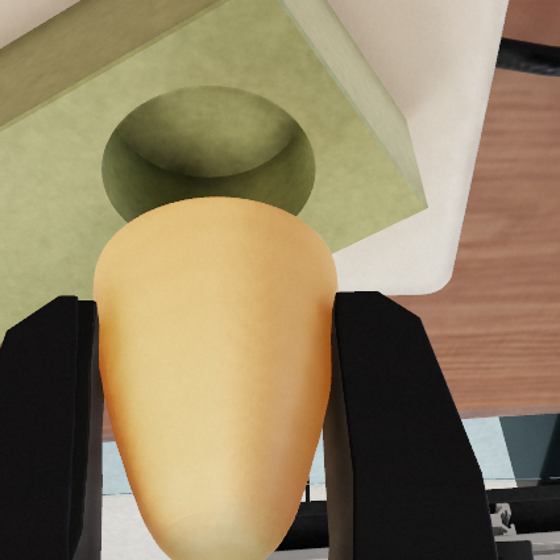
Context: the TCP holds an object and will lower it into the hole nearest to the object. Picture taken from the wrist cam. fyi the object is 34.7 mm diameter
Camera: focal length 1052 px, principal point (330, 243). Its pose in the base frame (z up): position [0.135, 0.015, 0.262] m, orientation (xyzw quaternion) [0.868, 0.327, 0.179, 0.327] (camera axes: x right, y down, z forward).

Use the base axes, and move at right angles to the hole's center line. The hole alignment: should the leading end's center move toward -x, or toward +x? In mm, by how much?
2.3 mm +x
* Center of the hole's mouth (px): (210, 174)
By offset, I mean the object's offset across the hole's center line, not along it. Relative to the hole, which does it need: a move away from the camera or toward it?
away
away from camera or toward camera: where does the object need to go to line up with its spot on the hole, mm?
away from camera, 4.3 mm
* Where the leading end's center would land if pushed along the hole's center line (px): (214, 153)
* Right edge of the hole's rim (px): (316, 172)
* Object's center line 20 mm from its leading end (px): (219, 394)
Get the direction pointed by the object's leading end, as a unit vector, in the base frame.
[-0.03, 0.05, -1.00]
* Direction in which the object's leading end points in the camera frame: [-0.09, -0.73, 0.68]
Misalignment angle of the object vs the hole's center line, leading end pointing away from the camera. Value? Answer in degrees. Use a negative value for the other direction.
-3
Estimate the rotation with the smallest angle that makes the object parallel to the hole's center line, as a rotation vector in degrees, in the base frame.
[-3, -2, 0]
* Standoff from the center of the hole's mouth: 29.1 mm
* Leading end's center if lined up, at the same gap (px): (213, 300)
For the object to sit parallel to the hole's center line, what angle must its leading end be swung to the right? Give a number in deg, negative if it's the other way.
-1
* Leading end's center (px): (217, 279)
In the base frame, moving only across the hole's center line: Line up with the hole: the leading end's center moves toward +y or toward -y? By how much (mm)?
3.7 mm -y
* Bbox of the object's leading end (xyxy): [94, 192, 335, 353]
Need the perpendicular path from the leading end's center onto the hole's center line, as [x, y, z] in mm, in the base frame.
[2.3, -3.7, 0.0]
